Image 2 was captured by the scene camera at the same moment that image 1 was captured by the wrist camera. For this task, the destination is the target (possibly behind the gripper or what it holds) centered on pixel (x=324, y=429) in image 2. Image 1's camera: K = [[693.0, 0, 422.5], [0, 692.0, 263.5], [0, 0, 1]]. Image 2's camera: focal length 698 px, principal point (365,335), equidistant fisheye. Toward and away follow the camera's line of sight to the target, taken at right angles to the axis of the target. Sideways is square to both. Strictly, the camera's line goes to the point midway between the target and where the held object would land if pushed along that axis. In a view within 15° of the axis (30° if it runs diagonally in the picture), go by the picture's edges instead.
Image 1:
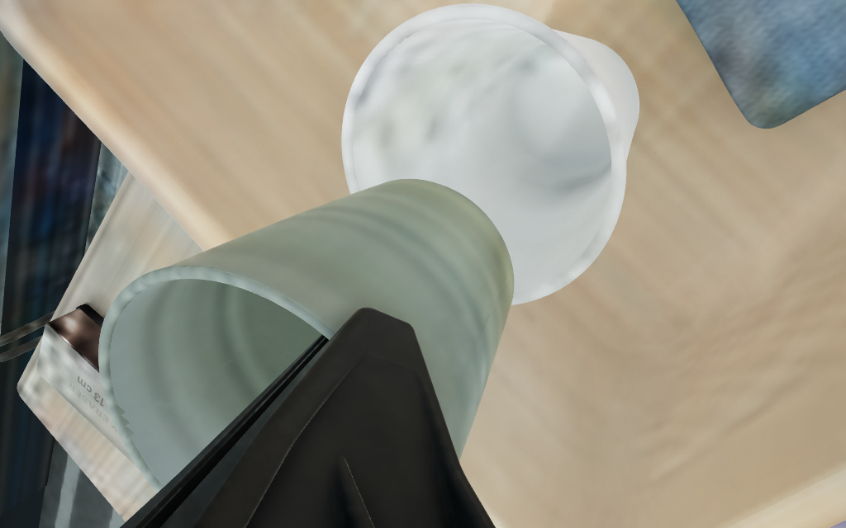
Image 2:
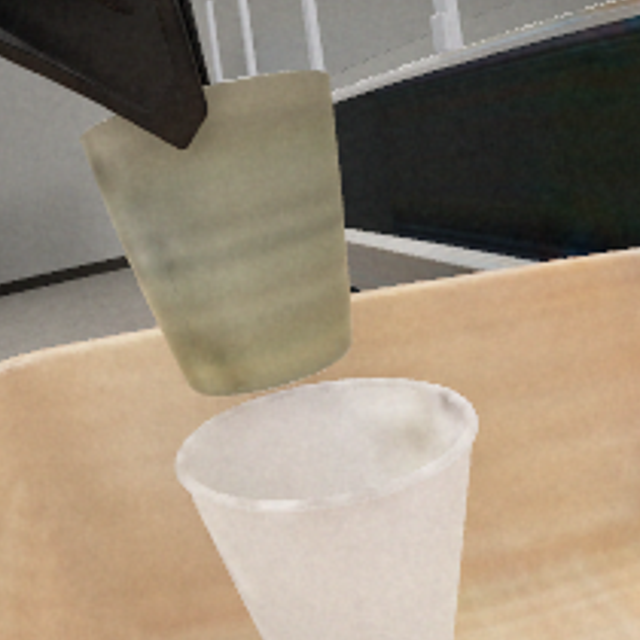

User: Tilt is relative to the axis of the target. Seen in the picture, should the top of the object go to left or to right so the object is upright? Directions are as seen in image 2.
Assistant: right
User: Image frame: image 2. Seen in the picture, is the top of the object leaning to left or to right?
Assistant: left
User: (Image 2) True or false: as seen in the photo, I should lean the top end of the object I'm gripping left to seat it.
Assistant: False
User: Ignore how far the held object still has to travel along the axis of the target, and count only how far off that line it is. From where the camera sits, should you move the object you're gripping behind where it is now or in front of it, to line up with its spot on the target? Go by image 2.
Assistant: In front
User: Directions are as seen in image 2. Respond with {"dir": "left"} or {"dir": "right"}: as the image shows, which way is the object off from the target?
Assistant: {"dir": "left"}
